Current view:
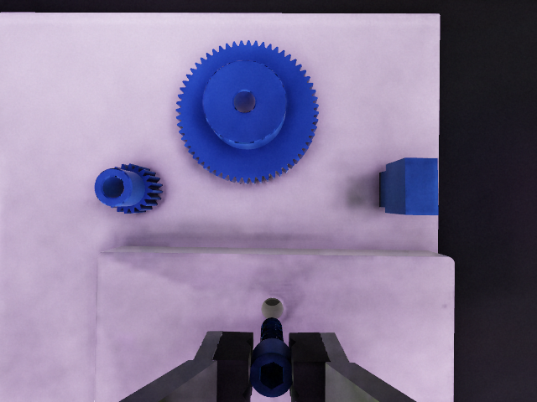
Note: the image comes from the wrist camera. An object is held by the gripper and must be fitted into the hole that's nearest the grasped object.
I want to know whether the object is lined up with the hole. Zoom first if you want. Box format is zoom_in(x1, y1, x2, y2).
zoom_in(230, 270, 340, 380)
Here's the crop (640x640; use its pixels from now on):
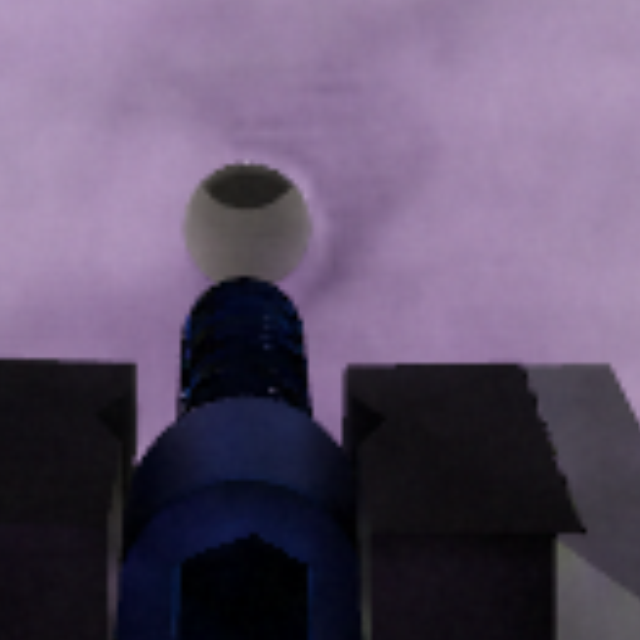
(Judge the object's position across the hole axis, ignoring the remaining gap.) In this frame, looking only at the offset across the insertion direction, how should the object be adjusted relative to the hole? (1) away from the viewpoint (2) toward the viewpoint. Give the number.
2
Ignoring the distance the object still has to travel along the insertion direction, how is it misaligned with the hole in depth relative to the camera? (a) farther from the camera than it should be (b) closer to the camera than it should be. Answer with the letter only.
a
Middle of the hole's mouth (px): (247, 226)
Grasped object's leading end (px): (243, 333)
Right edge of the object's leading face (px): (304, 333)
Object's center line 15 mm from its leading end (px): (241, 463)
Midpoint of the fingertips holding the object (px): (239, 470)
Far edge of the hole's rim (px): (247, 289)
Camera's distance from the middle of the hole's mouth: 11.2 cm
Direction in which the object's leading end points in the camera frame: [0.02, 0.02, 1.00]
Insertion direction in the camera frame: [0.01, 0.00, 1.00]
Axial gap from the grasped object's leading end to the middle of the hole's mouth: 6.5 mm
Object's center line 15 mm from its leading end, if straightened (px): (243, 467)
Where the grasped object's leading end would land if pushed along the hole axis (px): (243, 287)
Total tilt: 1 degree
